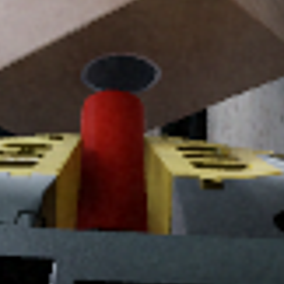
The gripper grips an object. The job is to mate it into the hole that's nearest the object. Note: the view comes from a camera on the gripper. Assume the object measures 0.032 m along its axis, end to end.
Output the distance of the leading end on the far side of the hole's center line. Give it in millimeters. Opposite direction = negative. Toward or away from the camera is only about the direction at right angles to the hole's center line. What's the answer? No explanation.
-1

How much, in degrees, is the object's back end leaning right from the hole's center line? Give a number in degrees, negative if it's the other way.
-1

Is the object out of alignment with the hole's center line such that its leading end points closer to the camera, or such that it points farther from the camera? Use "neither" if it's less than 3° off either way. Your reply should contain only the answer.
Farther

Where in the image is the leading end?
[113, 108]

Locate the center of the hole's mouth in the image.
[120, 74]

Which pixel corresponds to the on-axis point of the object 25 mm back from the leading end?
[111, 210]

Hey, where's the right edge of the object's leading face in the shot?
[144, 109]

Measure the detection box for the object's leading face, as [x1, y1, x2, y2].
[82, 89, 144, 126]

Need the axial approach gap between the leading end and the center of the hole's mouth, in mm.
10 mm

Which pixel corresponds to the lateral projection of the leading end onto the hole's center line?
[121, 111]

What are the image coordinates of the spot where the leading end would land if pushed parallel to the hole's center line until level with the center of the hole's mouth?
[113, 72]
